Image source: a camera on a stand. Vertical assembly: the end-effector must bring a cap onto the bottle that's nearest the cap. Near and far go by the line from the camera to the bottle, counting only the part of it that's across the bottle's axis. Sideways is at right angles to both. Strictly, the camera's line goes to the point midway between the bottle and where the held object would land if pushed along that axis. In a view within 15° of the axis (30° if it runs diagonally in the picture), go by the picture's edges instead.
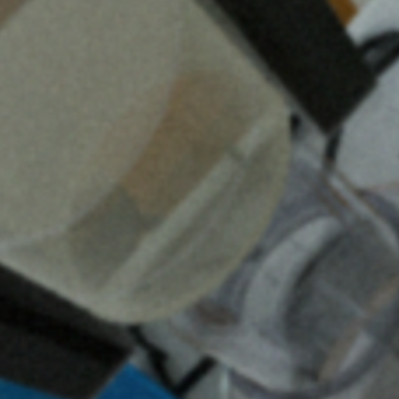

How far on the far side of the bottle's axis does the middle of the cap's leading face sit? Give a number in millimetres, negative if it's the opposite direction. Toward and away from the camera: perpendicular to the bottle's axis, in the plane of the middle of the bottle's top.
0.7

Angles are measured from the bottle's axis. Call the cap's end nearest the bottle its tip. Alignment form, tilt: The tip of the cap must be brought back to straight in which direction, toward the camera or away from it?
The tip must be brought back 4° toward the camera.
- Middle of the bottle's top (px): (251, 247)
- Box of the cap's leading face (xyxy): [58, 58, 291, 323]
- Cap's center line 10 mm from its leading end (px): (83, 122)
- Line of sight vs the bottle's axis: 49 degrees
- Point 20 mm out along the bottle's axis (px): (104, 129)
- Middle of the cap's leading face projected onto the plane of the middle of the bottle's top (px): (244, 247)
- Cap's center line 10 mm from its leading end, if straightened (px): (80, 117)
